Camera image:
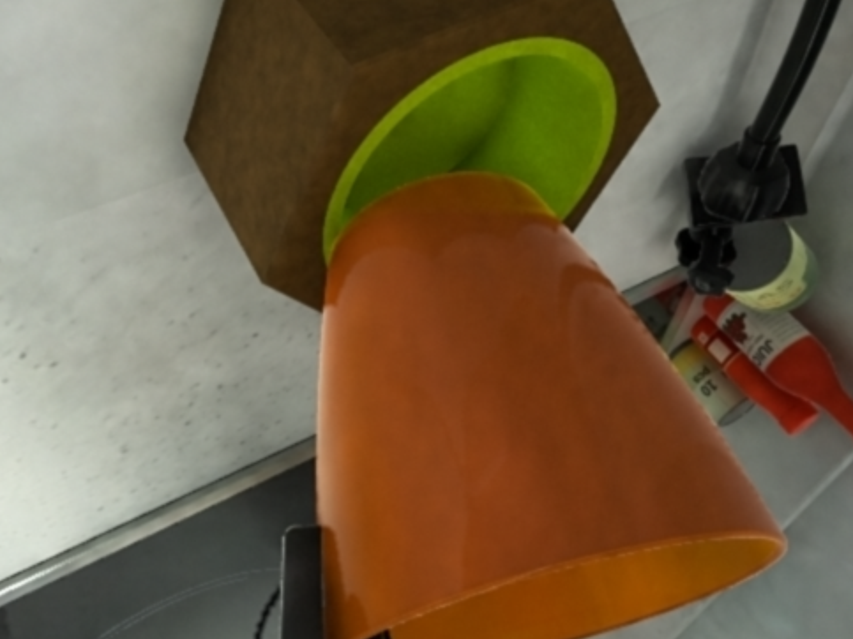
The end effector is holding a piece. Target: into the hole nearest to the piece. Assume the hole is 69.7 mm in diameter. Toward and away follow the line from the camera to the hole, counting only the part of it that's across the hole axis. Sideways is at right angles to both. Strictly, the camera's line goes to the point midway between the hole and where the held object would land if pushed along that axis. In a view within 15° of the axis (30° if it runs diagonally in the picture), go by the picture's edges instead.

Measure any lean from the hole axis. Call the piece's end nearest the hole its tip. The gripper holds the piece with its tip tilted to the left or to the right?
The tip is tilted to the right.

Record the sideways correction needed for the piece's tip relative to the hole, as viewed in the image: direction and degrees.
Left, 16°

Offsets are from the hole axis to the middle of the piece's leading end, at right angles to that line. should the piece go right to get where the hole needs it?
yes

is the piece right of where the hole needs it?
no
